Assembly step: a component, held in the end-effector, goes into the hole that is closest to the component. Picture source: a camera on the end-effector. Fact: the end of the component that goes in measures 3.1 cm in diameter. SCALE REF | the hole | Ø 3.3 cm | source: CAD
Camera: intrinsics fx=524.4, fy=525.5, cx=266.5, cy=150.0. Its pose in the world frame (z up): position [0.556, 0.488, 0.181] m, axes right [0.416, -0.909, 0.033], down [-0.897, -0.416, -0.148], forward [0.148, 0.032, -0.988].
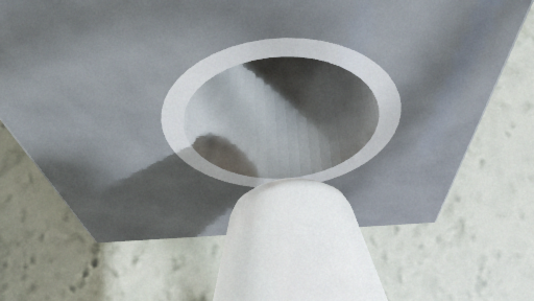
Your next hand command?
It's lined up and straight, so push it straight in.
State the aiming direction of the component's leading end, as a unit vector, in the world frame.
[0.81, 0.41, -0.43]
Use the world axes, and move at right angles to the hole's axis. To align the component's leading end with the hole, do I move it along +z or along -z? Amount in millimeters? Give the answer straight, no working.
-z, 0.4 mm
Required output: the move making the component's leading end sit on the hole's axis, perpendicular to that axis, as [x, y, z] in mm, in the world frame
[-0.4, 0.4, -0.4]
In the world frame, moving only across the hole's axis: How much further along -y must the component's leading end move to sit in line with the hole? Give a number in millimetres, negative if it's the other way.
-0.4
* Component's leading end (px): (289, 199)
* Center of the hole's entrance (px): (281, 126)
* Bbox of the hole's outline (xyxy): [183, 56, 379, 178]
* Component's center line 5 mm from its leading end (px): (291, 229)
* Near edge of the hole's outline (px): (276, 56)
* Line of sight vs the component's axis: 62°
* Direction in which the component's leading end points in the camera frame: [-0.05, -0.83, 0.55]
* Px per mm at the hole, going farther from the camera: 3.6
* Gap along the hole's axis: 14.3 mm
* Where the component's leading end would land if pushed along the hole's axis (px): (284, 125)
